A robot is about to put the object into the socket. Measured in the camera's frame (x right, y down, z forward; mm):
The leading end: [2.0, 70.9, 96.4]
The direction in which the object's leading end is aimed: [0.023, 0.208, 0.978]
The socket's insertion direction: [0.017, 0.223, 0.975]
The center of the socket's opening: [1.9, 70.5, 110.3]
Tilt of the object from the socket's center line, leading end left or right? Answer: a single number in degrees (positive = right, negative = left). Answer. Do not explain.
0
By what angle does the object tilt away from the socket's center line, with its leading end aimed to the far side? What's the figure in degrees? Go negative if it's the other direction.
-1
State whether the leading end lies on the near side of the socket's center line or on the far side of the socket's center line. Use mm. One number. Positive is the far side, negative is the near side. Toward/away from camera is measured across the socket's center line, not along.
3
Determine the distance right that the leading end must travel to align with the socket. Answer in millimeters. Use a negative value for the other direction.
0
